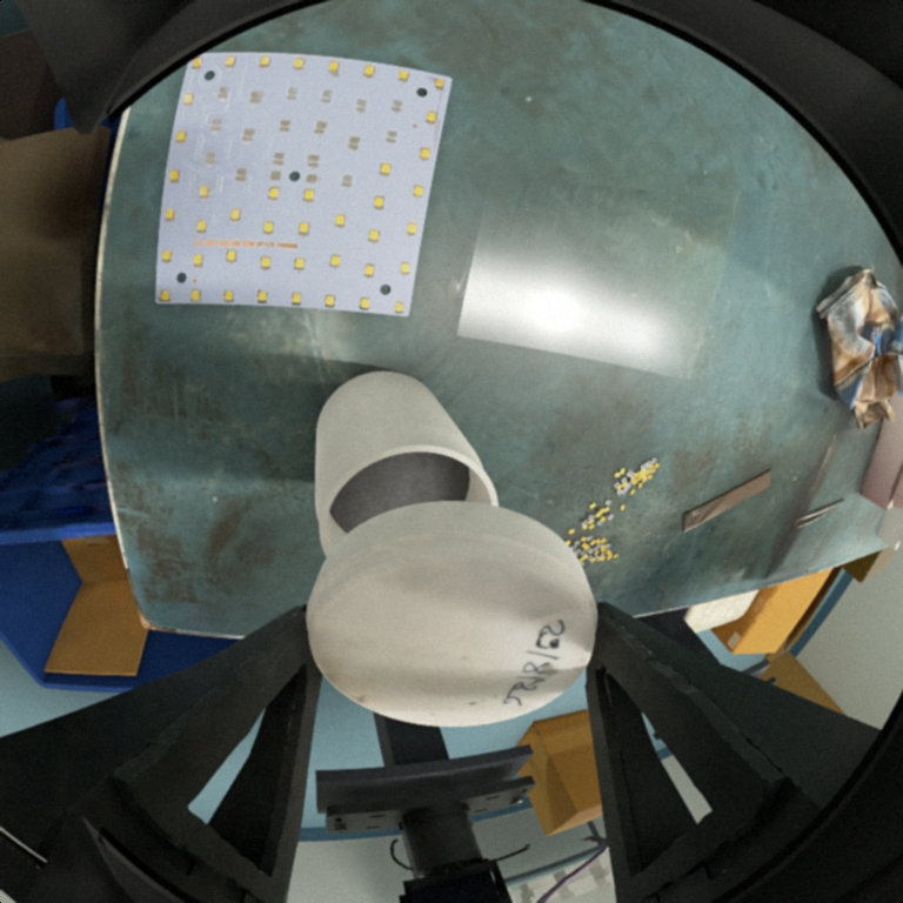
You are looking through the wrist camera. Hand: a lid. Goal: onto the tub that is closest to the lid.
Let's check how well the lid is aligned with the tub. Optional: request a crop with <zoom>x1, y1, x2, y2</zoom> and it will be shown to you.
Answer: <zoom>240, 370, 660, 790</zoom>
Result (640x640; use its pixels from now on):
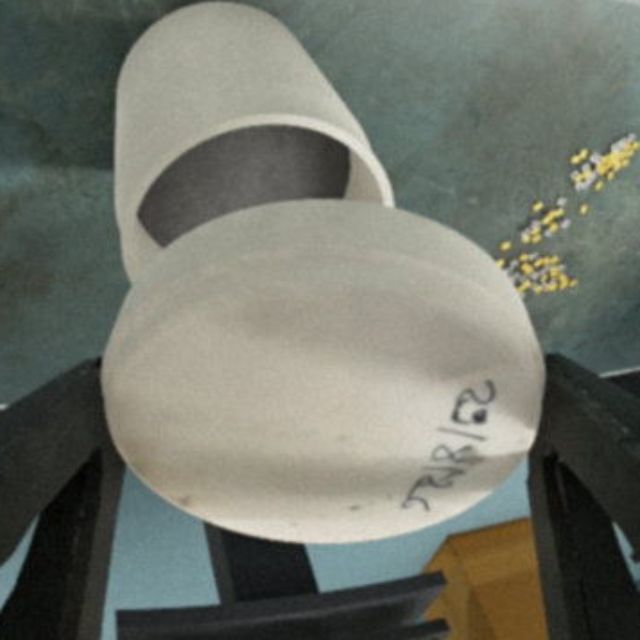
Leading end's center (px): [323, 366]
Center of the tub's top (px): [261, 240]
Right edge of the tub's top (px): [393, 194]
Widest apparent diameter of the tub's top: 276 px
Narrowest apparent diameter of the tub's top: 219 px
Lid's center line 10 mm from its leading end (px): [323, 417]
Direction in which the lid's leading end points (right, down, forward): [0.01, -0.46, 0.89]
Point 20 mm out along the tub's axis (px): [285, 310]

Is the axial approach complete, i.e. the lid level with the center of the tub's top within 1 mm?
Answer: No
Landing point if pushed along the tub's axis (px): [275, 238]

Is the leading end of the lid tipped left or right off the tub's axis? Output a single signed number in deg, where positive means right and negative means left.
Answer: 15.4

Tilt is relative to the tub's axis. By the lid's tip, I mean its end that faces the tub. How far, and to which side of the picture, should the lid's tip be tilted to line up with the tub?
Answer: 15.4° to the left

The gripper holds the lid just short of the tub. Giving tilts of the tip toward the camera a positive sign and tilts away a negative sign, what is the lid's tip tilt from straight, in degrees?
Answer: -4.0°

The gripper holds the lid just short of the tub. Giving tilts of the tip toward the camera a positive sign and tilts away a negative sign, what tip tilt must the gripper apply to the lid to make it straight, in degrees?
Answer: +4.0°
